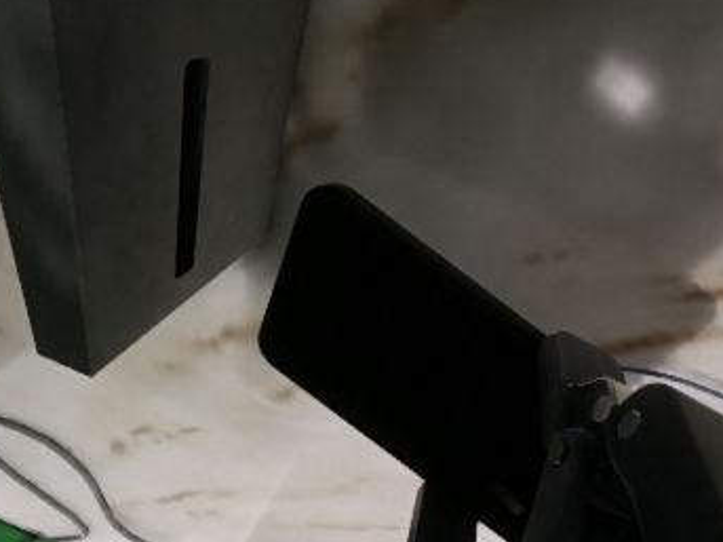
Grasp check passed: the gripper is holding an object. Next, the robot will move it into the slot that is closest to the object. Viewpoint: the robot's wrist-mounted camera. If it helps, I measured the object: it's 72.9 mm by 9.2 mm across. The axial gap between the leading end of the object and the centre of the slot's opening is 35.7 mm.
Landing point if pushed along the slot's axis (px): [173, 212]
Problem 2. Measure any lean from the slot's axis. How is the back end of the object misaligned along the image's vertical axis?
Tilted down
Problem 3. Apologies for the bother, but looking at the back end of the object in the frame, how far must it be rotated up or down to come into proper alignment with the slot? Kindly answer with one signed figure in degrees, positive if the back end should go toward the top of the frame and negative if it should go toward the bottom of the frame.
+9°
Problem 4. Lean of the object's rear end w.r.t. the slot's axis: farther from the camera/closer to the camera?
Closer
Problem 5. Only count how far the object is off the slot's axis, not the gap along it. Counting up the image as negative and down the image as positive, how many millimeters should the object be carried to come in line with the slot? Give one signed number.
-10.0 mm
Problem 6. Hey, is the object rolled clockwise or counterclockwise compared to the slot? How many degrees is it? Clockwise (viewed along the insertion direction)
4° clockwise
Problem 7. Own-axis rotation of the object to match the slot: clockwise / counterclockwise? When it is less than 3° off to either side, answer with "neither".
Counterclockwise
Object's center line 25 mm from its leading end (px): [348, 318]
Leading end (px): [284, 270]
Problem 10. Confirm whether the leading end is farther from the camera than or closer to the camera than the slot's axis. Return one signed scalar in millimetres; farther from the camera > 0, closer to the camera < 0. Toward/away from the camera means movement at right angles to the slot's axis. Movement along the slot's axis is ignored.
-1.1
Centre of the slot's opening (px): [190, 184]
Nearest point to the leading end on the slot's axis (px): [300, 243]
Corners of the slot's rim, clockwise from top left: [185, 61], [210, 56], [193, 267], [174, 281]
